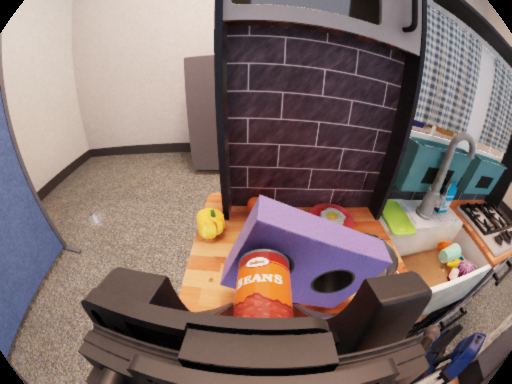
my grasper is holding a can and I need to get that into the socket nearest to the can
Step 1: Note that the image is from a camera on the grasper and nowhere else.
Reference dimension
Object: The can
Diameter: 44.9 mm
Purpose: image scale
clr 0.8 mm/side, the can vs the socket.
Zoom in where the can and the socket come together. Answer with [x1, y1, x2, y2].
[190, 200, 340, 350]
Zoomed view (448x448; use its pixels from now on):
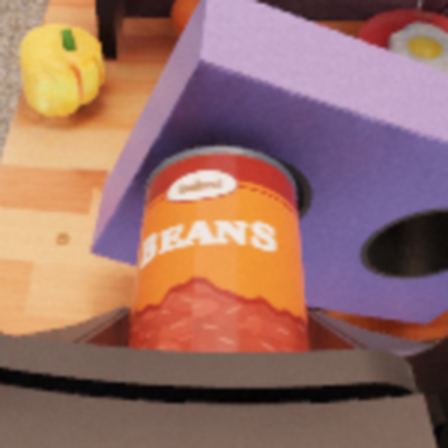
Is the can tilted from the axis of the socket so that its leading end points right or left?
Left
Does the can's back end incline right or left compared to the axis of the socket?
Right
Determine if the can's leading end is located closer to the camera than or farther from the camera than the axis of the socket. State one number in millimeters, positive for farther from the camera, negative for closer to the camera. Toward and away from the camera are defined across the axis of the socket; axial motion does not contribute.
-15.3
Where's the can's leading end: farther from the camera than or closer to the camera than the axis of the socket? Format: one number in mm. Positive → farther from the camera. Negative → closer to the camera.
-15.3
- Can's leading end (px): [221, 196]
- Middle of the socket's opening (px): [233, 199]
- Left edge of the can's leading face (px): [145, 193]
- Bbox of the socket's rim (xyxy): [162, 155, 304, 236]
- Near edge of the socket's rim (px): [235, 155]
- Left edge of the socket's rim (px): [162, 195]
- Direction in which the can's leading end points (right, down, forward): [0.04, -0.50, 0.86]
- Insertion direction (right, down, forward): [0.07, -0.56, 0.83]
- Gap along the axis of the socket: 9.8 mm
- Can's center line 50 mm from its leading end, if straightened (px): [211, 351]
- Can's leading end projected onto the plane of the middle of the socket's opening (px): [222, 170]
